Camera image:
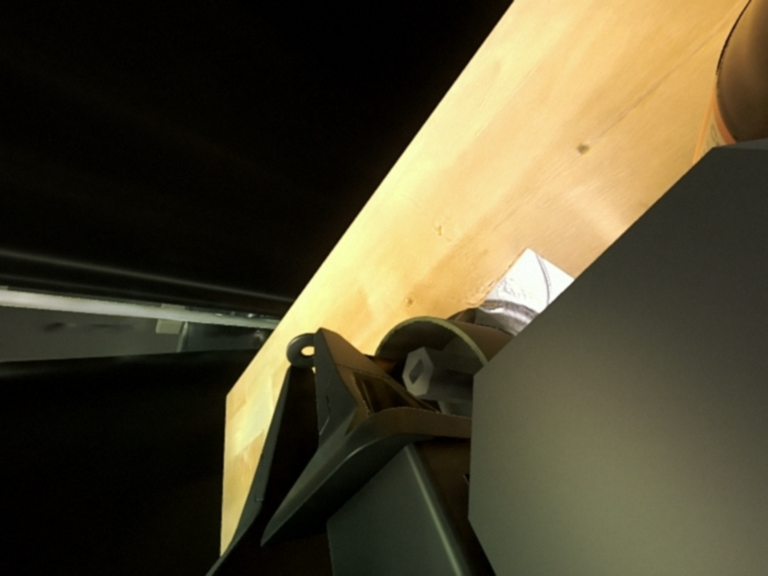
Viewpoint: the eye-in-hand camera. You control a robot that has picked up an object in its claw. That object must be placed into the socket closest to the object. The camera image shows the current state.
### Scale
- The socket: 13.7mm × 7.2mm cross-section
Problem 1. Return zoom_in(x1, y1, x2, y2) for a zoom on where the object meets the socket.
zoom_in(350, 330, 450, 430)
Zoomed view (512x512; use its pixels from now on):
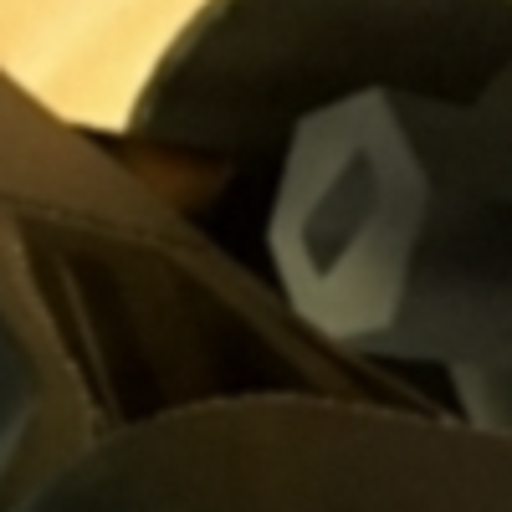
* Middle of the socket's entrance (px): [340, 213]
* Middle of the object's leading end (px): [222, 187]
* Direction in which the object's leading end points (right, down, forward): [0.85, 0.29, 0.43]
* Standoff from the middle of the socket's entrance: 13 mm
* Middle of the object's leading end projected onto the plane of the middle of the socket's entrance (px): [324, 206]
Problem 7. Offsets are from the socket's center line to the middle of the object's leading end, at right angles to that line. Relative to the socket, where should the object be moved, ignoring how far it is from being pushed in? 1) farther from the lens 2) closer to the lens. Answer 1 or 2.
2
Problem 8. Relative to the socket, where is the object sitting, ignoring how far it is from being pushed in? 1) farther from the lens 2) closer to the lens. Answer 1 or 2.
1
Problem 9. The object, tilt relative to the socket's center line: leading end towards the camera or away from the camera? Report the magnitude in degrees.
Away, 1°
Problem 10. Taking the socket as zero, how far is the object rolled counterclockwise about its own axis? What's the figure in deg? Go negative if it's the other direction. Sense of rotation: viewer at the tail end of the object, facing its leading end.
4
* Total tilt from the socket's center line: 1°
